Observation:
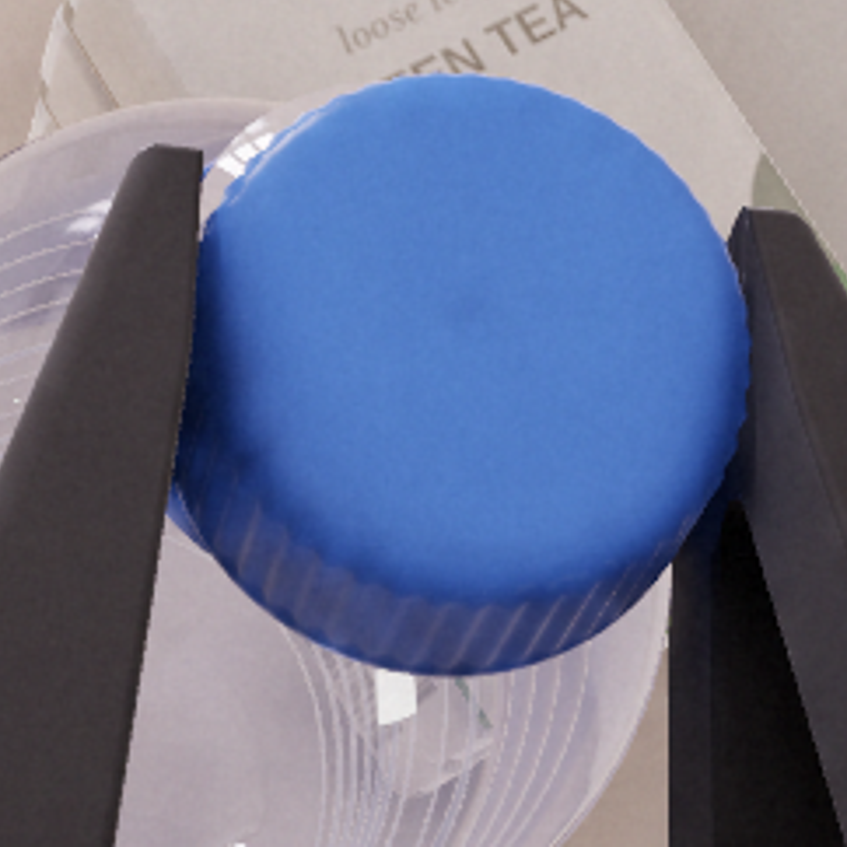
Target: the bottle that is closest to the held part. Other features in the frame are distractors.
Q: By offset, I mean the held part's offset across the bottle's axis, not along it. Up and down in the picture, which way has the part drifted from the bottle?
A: Down

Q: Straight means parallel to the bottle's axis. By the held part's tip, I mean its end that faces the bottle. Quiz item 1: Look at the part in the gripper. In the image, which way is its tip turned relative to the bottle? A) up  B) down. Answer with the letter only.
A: B

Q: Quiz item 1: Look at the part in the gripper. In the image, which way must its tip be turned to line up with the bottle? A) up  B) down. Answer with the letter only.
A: A

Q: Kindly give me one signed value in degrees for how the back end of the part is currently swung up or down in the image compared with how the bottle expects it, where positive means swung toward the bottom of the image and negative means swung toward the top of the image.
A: -3°

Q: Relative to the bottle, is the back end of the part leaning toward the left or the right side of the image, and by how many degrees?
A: Toward the left side, 5 degrees
